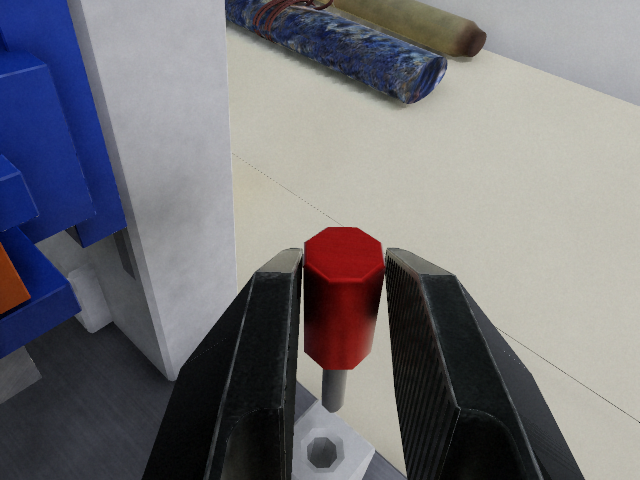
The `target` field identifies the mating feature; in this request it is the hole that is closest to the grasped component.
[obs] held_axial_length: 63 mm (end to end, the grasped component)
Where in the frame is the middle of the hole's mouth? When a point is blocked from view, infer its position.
(322, 449)
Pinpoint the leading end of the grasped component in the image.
(331, 408)
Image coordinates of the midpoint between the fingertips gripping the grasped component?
(338, 264)
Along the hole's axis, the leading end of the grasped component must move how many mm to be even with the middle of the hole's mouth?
17.9 mm
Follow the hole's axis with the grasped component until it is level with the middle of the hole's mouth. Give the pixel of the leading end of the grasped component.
(325, 435)
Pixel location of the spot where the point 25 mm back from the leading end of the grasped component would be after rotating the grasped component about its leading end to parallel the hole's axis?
(343, 362)
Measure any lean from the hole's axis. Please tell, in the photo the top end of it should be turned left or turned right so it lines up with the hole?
right
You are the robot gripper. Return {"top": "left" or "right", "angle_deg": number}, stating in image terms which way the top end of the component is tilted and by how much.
{"top": "left", "angle_deg": 5}
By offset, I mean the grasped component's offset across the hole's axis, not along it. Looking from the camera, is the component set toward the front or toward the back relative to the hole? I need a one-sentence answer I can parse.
It is set toward the back.
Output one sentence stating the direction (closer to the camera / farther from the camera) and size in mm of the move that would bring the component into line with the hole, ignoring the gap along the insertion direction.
Move it 4.4 mm closer to the camera.
